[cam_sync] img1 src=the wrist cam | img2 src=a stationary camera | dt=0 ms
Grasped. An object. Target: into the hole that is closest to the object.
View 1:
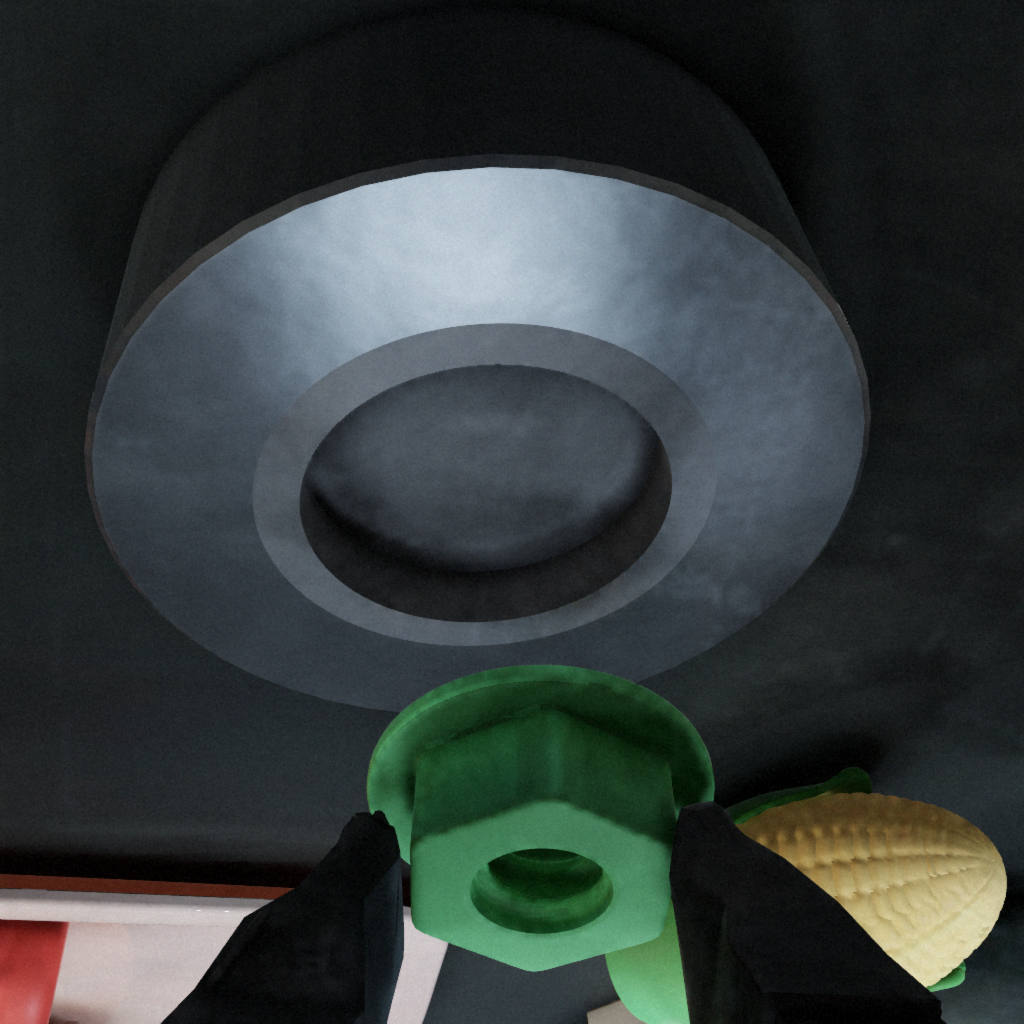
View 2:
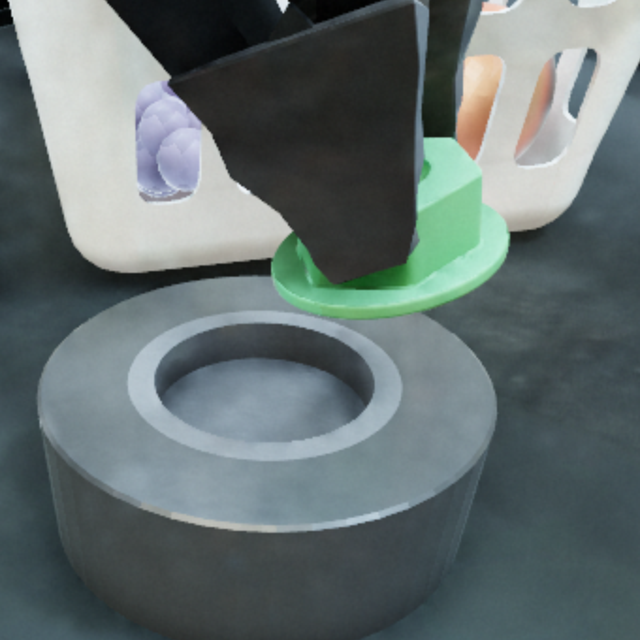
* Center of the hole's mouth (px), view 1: (488, 509)
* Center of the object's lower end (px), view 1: (539, 784)
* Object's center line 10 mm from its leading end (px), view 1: (541, 869)
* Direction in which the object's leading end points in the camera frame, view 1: [0.01, -0.60, 0.80]
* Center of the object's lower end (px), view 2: (386, 259)
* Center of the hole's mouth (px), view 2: (263, 377)
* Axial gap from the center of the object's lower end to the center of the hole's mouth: 22.1 mm
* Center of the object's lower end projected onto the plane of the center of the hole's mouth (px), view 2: (365, 386)
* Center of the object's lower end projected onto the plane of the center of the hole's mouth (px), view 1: (519, 609)

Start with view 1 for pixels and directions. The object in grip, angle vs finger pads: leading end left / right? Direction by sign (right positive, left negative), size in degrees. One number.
1

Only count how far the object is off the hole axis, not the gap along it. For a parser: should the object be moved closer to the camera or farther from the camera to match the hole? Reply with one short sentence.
It should be moved closer to the camera.

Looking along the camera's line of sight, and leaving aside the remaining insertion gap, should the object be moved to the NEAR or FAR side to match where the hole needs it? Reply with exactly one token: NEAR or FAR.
NEAR

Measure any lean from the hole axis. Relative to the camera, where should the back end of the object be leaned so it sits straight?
Away from the camera

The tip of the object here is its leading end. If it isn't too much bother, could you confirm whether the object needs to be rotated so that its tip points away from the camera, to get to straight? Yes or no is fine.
No

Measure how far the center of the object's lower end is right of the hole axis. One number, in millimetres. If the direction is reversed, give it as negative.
2.2

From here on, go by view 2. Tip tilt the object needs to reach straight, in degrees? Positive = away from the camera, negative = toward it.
-3°

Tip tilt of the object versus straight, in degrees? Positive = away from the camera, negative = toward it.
+3°

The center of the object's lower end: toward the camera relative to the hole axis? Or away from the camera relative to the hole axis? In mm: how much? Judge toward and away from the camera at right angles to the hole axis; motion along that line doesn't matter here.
0.6 mm toward

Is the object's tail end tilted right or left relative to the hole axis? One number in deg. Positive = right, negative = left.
-11
